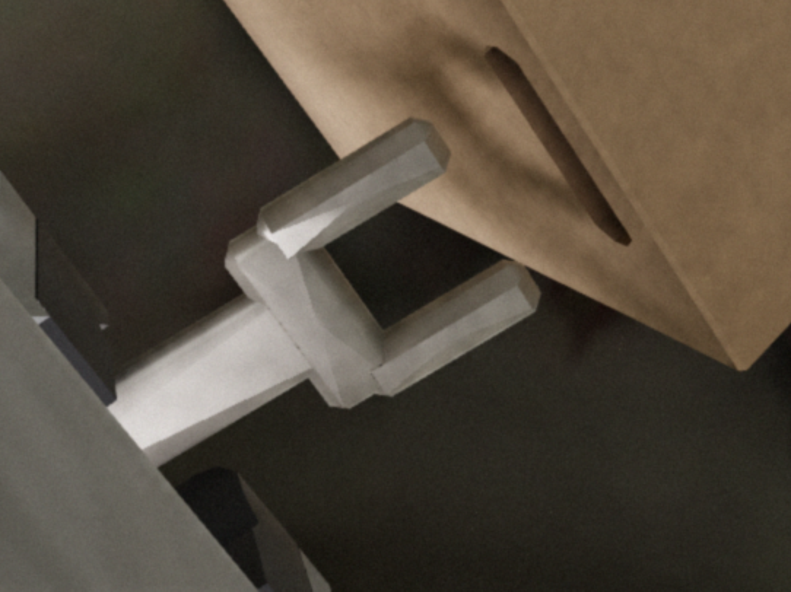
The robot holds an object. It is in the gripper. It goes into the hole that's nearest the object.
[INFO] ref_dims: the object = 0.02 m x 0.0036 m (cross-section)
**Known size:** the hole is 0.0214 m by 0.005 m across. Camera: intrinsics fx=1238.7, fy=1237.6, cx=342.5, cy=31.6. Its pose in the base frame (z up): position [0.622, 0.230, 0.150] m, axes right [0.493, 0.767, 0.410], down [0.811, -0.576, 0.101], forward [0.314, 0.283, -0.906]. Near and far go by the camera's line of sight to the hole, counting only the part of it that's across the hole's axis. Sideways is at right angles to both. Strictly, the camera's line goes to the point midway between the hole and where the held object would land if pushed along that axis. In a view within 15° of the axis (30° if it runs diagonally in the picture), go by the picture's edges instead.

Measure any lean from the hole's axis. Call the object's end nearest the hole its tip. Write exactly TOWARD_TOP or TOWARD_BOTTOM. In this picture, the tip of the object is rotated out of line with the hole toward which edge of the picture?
TOWARD_BOTTOM
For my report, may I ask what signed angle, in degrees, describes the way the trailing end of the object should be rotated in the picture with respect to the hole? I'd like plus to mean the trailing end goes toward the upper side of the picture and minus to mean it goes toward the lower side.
-12°
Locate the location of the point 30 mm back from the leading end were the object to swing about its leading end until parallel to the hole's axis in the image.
x=196, y=483
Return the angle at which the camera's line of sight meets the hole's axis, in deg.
71 deg
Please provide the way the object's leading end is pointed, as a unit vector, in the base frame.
[-0.03, 0.94, 0.35]
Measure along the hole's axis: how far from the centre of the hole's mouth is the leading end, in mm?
7.7 mm
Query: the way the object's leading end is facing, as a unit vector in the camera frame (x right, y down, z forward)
[0.85, -0.52, -0.06]
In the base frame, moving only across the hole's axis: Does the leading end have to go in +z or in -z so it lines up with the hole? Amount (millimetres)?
+z, 0.4 mm
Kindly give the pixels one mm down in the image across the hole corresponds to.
12.7
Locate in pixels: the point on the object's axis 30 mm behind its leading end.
x=167, y=401
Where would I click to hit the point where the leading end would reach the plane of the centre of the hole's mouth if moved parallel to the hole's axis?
x=554, y=145
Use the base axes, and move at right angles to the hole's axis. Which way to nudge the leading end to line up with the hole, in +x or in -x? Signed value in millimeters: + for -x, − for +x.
-0.2
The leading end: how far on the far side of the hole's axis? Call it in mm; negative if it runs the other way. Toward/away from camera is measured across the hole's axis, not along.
0.2
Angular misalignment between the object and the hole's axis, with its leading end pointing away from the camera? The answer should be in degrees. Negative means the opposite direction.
-17
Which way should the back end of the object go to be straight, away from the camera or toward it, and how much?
Toward the camera, 17 degrees.
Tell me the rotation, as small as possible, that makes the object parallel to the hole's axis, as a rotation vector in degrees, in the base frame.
[-21, -1, 2]
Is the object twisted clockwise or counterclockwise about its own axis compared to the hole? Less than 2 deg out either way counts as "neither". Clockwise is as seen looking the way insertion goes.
neither
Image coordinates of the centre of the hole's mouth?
x=558, y=148
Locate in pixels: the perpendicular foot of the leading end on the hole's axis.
x=491, y=212
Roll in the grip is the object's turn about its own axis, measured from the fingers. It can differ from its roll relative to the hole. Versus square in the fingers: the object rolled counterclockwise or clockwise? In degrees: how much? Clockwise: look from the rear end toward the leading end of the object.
0 deg
